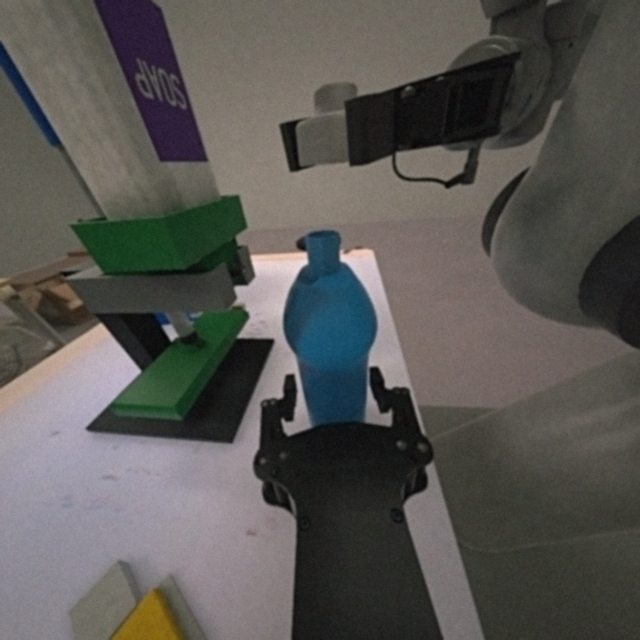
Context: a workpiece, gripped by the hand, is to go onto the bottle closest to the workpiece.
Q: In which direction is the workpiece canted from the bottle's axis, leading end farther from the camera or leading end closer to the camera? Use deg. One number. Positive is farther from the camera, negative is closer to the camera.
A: 0

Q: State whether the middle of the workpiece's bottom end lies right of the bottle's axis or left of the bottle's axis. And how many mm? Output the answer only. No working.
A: 9.1 mm right
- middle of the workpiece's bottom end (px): (336, 163)
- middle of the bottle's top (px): (322, 234)
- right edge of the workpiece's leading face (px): (374, 159)
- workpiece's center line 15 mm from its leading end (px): (335, 118)
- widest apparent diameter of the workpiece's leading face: 76 px
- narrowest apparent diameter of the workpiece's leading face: 1 px
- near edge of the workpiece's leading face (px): (338, 162)
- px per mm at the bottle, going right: 1.9
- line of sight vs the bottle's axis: 76°
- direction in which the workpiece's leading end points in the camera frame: [0.08, 0.82, 0.57]
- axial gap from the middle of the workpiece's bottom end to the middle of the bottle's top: 29.6 mm
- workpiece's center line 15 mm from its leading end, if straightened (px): (335, 118)
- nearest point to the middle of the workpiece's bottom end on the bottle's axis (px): (316, 165)
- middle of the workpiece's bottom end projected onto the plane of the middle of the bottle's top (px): (339, 231)
